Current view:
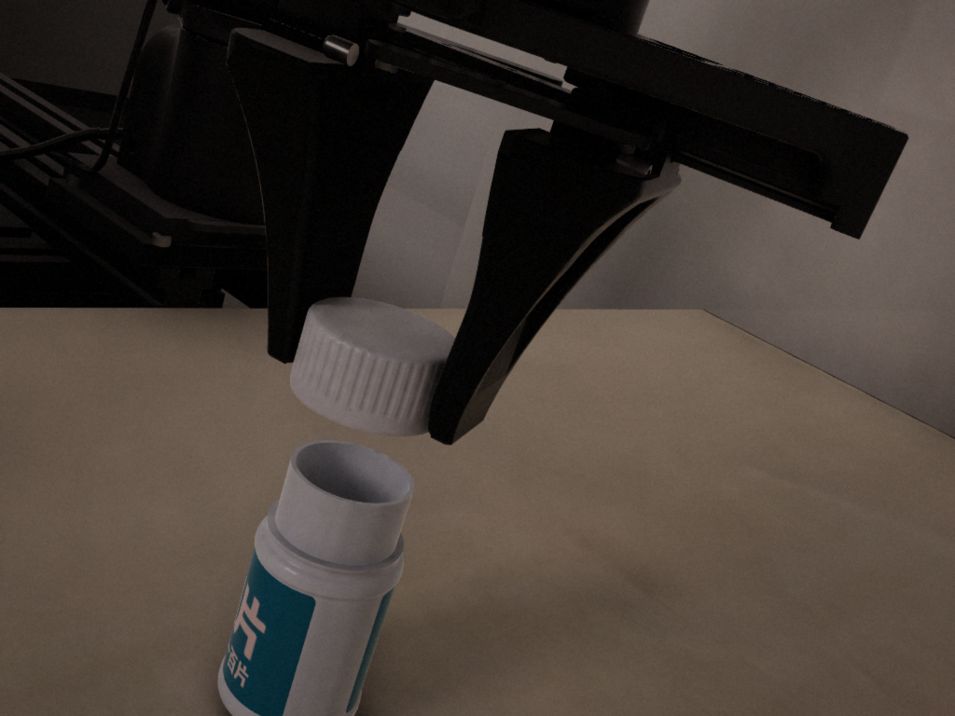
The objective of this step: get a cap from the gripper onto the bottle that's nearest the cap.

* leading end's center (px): (366, 398)
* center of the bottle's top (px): (353, 471)
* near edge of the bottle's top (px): (345, 501)
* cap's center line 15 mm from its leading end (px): (383, 339)
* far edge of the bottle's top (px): (361, 444)
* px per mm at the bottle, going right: 4.1
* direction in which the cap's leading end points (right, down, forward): [-0.30, 0.90, 0.33]
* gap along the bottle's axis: 22.5 mm
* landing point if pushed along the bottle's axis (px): (341, 483)
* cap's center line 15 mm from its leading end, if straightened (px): (383, 339)
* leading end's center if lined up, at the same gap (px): (378, 389)

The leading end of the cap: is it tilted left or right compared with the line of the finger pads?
right

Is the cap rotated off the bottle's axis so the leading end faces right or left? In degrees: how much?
0.0°

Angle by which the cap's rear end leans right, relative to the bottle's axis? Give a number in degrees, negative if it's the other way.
0.0

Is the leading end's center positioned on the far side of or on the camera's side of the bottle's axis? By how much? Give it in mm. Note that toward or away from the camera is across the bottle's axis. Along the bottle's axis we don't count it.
camera's side, 7.5 mm

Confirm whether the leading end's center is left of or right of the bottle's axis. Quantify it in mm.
left, 2.0 mm
